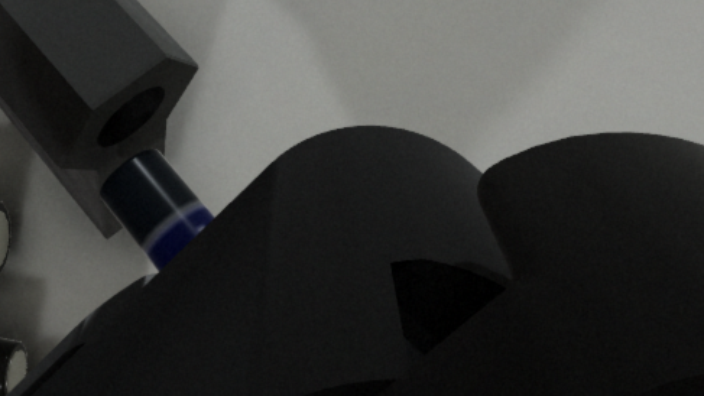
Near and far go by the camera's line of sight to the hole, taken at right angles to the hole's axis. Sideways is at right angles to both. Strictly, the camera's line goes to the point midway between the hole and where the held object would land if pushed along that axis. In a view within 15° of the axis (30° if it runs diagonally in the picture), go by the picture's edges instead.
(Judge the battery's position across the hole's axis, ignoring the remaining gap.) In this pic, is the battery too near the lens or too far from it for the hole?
Too far

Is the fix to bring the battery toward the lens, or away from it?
Toward the lens, 4.6 mm.

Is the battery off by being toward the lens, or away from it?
Away from the lens, 4.6 mm.

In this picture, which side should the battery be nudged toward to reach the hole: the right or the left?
It should be nudged toward the right.
